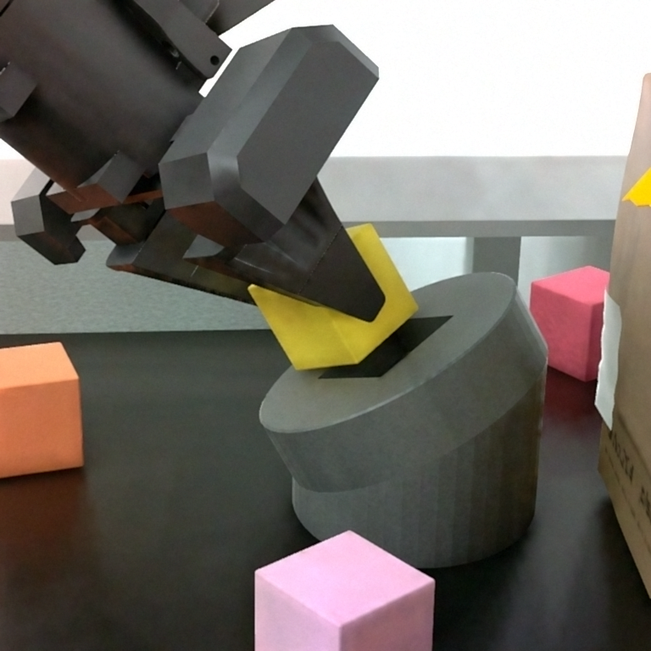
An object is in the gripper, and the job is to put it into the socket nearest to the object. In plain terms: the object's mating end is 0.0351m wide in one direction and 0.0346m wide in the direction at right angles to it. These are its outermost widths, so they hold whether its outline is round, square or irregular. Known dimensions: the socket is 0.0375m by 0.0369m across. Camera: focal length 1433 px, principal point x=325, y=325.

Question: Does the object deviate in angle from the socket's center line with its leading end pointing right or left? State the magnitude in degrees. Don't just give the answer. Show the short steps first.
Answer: Leading end at x=357, y=341
10 mm back along its center line: x=343, y=317
If it were straight, that would be at x=344, y=317
The difference has a component of 0.6 px left
At about 2.89 px/mm, that's 0.6 / 2.89 = 0.2 mm
Its tail end leans asin(0.2 / 10) = 1° that way, so its leading end points right
Final answer: Right, 1 degree

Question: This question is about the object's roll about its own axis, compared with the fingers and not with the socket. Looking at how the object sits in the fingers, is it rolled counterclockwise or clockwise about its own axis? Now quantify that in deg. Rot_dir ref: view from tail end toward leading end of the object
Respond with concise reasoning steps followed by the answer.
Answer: Across its leading end, its midline runs from x=326, y=369 to x=387, y=313
Square in the fingers, that would run from x=321, y=369 to x=392, y=313
So it's rolled about 10° counterclockwise
Final answer: Counterclockwise, 10 degrees

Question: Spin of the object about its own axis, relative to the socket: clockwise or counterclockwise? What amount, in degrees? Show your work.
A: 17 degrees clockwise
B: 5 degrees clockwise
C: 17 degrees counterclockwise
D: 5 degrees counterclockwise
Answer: Across its leading end, its midline runs from x=326, y=369 to x=387, y=313
Matched to the socket, that would run from x=324, y=369 to x=390, y=313
So it's rolled about 5° counterclockwise
Final answer: D

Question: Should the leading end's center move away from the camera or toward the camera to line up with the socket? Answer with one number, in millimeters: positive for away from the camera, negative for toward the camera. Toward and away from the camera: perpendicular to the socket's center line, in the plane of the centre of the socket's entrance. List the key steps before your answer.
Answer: Leading end at x=357, y=341, socket at x=384, y=347
Gap along the axis ≈ 1.0 mm
Pushed straight in, it lands at x=359, y=343
Its miss has a component of 15.8 px away from the camera
Scale that way ≈ 0.87 px/mm
Offset = 15.8 / 0.87 = 18.2 mm
Final answer: -18.2

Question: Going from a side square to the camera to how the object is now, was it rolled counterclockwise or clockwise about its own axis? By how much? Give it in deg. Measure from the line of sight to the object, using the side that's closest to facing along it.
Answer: Counterclockwise, 35 degrees

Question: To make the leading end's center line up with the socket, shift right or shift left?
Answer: Right

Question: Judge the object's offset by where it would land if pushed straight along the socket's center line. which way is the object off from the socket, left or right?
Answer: left
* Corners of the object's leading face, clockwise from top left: x=296, y=373, x=357, y=319, x=420, y=308, x=358, y=365
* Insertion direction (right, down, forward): [0.47, 0.84, 0.27]
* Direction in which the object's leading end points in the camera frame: [0.49, 0.83, 0.27]
